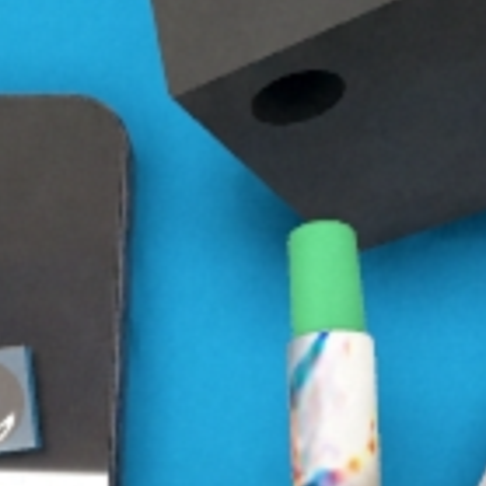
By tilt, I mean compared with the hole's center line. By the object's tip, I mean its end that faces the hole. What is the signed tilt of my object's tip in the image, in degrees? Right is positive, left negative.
8°
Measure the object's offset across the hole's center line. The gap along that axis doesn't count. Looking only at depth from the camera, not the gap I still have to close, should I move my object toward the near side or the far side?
Toward the far side.
